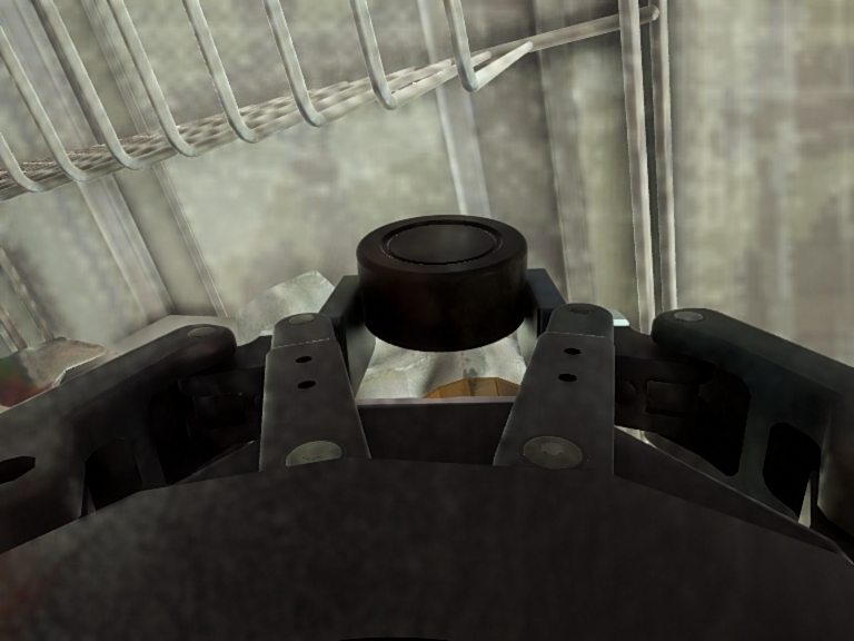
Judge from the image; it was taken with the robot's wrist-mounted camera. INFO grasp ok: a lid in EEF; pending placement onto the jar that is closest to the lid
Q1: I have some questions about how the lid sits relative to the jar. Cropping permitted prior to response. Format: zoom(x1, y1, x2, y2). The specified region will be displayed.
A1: zoom(290, 180, 600, 490)
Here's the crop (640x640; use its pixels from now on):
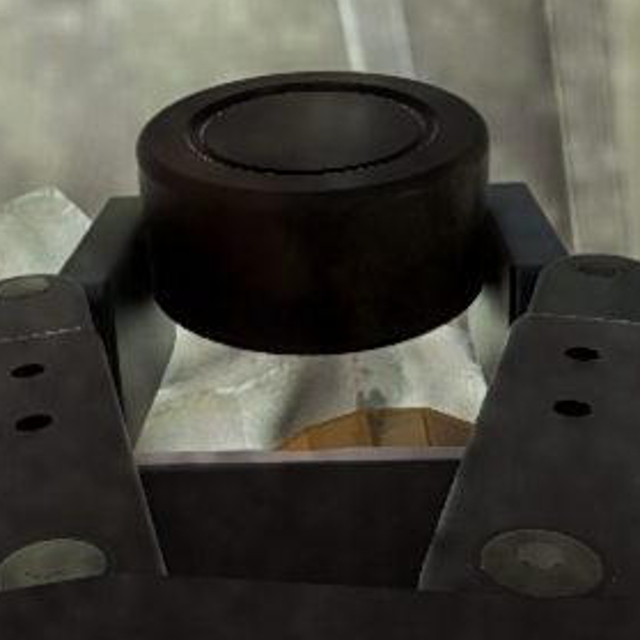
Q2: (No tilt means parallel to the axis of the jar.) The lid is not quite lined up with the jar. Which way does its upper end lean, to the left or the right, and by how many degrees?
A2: To the right, 10°
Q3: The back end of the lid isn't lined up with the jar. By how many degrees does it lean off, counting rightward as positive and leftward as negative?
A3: +10°
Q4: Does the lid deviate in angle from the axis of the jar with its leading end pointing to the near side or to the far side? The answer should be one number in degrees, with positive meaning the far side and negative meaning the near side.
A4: 4
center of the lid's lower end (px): (317, 266)
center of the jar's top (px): (367, 480)
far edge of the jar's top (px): (351, 411)
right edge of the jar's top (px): (498, 450)
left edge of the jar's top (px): (236, 509)
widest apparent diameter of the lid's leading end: 336 px
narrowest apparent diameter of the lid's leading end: 160 px
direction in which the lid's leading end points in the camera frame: [0.04, 0.88, 0.48]
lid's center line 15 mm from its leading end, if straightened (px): (292, 159)
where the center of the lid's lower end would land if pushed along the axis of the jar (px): (366, 480)
